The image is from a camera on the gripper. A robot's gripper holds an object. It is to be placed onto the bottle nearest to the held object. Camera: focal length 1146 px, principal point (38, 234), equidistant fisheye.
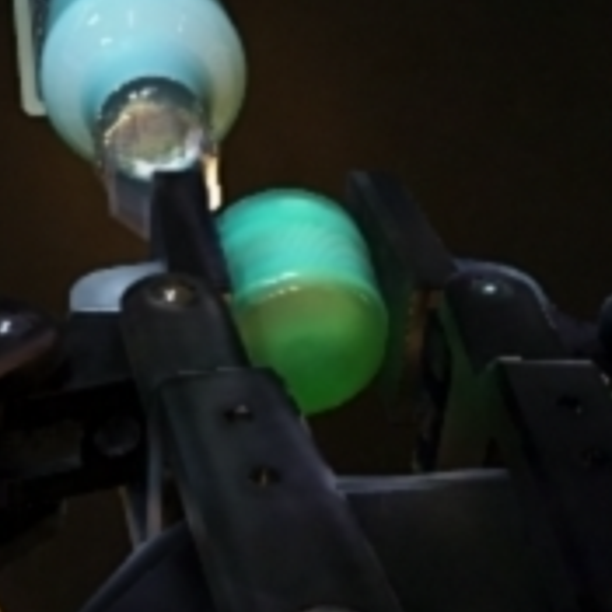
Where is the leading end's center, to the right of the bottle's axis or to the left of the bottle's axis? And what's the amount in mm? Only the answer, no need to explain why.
15 mm right
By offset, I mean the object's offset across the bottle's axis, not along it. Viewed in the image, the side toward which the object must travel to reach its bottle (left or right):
Left
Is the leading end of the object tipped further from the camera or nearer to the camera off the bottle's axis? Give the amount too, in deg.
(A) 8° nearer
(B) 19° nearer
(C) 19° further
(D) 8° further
A
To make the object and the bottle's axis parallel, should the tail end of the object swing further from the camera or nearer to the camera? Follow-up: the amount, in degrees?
8° nearer
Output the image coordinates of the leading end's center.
(279, 264)
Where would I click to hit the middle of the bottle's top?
(162, 188)
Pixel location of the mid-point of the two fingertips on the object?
(269, 232)
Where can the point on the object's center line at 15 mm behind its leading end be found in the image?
(295, 326)
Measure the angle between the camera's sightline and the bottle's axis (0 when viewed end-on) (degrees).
23
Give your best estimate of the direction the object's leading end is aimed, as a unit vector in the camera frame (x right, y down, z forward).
[0.02, -0.53, 0.85]
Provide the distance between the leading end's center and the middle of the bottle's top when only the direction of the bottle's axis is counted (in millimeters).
38
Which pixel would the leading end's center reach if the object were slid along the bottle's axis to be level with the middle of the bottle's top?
(245, 170)
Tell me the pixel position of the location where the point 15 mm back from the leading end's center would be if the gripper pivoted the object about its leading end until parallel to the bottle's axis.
(296, 313)
